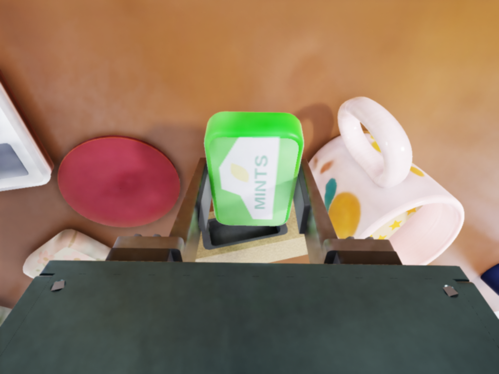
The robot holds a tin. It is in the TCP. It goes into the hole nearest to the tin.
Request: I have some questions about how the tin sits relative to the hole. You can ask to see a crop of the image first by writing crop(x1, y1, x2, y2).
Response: crop(140, 80, 350, 290)
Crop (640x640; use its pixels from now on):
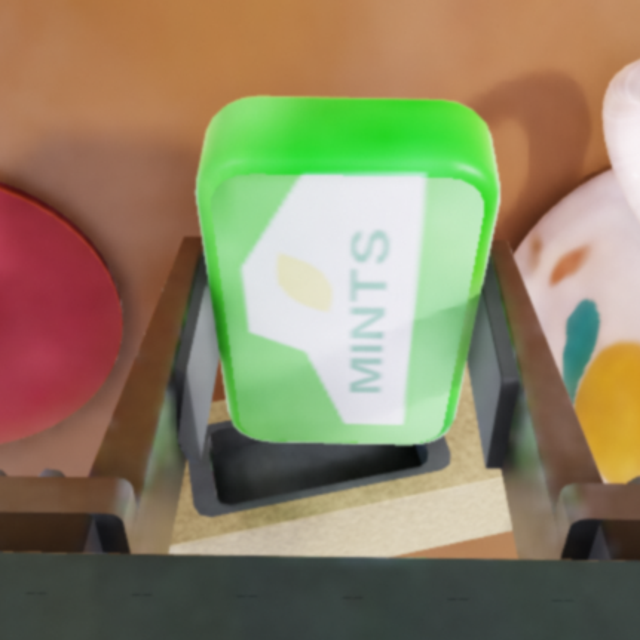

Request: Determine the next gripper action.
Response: Swing the tin's rear end 2° toward the camera, pivoting on its leading end. Twist it 14° counterclockwise, as seen from its rear end. Move the tin 6 mm left and 2 mm toward the camera. Then slide it straight in.

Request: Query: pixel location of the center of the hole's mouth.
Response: (317, 447)

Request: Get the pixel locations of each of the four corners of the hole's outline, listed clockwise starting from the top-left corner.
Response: (205, 432), (407, 393), (431, 464), (217, 507)

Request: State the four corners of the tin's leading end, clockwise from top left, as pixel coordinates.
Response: (258, 381), (425, 385), (429, 448), (251, 444)

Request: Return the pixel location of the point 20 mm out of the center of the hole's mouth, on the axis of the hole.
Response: (316, 404)

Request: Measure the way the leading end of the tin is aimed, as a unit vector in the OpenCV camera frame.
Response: [-0.01, 0.66, 0.75]

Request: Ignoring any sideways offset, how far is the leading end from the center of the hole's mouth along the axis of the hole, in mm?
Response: 13 mm

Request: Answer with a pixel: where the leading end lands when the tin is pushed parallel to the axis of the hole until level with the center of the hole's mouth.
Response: (340, 440)

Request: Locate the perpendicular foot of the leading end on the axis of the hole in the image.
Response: (316, 421)
